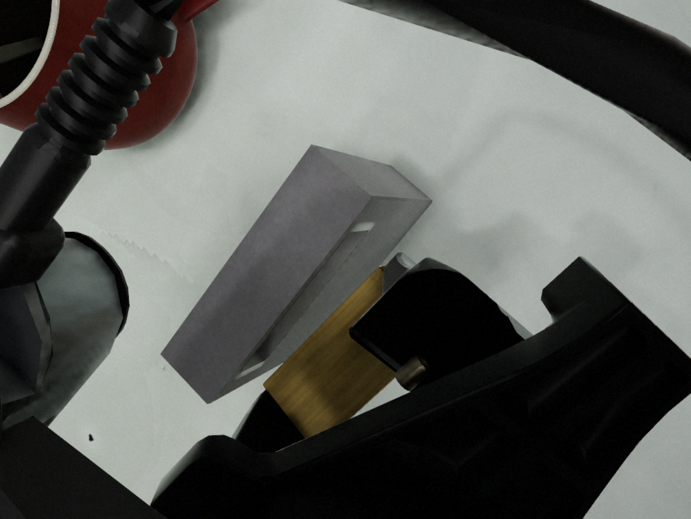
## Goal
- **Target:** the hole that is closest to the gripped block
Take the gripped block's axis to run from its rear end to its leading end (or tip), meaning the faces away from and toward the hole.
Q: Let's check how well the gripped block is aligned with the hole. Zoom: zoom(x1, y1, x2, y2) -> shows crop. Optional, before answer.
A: zoom(140, 150, 430, 440)
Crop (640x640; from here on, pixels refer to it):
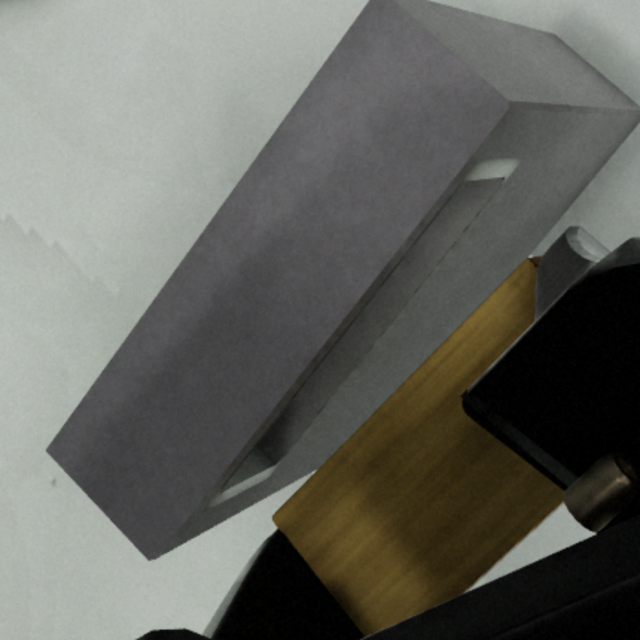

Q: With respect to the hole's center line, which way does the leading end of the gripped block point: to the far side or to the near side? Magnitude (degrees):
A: 0°

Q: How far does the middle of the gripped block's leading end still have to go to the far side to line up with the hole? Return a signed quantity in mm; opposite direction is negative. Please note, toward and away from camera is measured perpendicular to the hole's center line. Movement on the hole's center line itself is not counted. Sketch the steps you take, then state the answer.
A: Leading end at (411, 385), hole at (362, 335)
Gap along the axis ≈ 10.3 mm
Pushed straight in, it lands at (363, 339)
Its miss has a component of 3.0 px to the far side
Scale that way ≈ 1.42 px/mm
Offset = 3.0 / 1.42 = 2.1 mm
Answer: -2.1
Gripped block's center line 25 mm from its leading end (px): (523, 514)
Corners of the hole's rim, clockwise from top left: (464, 181), (506, 176), (277, 463), (218, 494)
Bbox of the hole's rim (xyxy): [218, 176, 506, 494]
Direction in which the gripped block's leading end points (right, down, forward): [-0.65, -0.72, 0.22]
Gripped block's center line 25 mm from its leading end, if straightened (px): (534, 503)
